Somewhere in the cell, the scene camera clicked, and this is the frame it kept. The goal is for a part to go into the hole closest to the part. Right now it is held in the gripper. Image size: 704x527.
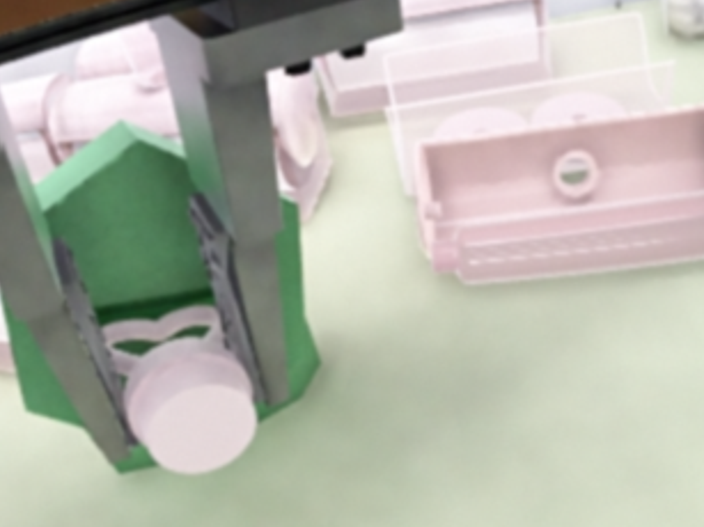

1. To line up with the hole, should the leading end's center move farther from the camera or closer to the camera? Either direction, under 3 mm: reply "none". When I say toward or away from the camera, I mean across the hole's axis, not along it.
none
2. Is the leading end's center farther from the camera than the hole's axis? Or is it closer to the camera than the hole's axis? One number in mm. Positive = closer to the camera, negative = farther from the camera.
-0.4
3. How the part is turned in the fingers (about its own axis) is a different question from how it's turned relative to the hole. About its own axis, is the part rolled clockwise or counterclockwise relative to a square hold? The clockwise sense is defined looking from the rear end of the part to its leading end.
Clockwise
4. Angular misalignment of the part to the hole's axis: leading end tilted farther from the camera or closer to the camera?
Closer
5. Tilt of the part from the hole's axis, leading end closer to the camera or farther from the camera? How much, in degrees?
Closer, 5.3°
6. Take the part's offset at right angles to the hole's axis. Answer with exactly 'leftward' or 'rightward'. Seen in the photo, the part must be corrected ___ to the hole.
rightward
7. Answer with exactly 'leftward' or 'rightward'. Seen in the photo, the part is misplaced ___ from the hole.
leftward
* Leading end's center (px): [153, 319]
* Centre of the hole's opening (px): [160, 313]
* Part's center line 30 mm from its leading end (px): [188, 399]
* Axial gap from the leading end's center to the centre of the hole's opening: 0.6 mm
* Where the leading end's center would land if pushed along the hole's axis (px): [153, 318]
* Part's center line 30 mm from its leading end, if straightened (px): [182, 387]
